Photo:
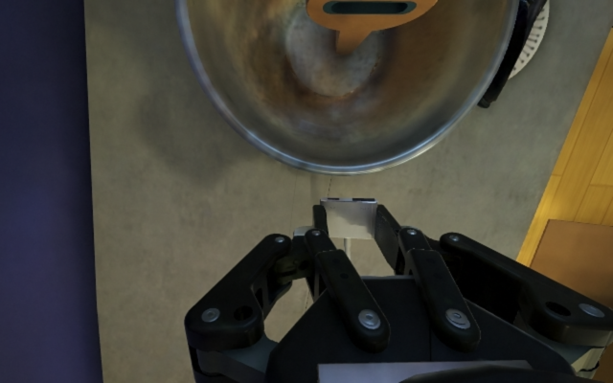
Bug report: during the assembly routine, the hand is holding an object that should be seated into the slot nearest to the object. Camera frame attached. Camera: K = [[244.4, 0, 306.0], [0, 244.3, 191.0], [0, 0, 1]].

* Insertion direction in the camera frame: [0.00, -0.97, -0.25]
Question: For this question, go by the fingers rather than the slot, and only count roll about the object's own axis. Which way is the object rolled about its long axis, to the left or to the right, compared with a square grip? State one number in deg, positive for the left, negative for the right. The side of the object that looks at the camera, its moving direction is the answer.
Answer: 9
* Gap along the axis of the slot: 106.9 mm
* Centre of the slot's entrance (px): (368, 8)
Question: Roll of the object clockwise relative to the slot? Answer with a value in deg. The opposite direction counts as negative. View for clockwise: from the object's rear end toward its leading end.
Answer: -9
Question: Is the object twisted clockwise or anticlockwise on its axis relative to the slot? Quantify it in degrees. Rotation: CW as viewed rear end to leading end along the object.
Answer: Anticlockwise, 9 deg
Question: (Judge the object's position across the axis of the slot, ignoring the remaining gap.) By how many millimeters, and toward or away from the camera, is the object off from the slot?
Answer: 4.9 mm away from the camera.
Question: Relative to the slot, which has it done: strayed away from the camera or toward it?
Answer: away
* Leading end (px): (348, 198)
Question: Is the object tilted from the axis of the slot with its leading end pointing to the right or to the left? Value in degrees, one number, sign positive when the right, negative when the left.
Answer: 0
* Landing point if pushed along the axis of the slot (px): (356, 13)
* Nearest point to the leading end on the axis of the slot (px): (358, 201)
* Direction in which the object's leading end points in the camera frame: [-0.01, -0.97, -0.24]
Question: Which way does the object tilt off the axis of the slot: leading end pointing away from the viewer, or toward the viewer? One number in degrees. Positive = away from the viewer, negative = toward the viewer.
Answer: 0
